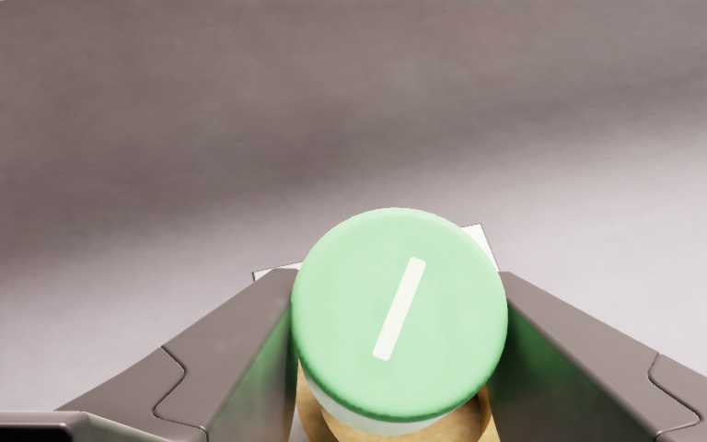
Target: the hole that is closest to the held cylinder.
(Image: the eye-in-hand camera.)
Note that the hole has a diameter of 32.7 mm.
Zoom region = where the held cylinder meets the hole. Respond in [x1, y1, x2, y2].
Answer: [170, 32, 580, 442]
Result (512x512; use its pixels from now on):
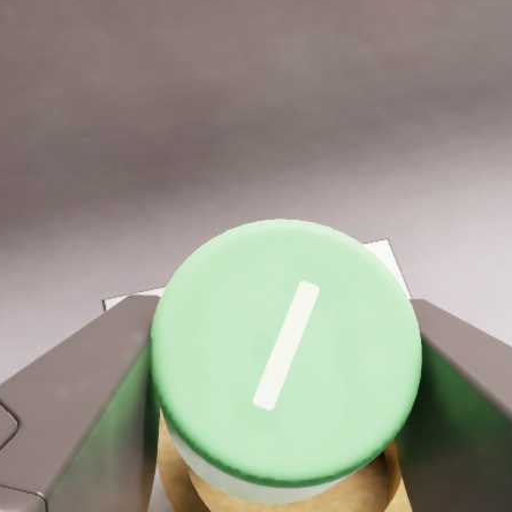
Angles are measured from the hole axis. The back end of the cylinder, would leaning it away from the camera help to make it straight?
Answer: Yes
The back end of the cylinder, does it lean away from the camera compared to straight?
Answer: No
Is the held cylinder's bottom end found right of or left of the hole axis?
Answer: left
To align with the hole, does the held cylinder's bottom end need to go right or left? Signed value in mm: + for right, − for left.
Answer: +4
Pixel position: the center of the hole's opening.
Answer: (294, 435)
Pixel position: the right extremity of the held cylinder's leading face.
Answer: (376, 412)
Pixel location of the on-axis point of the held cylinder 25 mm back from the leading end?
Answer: (284, 351)
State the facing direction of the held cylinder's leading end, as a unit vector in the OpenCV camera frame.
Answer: [-0.02, 0.34, 0.94]
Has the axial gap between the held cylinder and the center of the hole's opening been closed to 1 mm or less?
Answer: no
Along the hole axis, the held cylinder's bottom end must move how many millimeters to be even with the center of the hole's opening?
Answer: 15 mm
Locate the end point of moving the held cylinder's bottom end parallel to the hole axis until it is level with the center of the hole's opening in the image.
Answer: (265, 434)
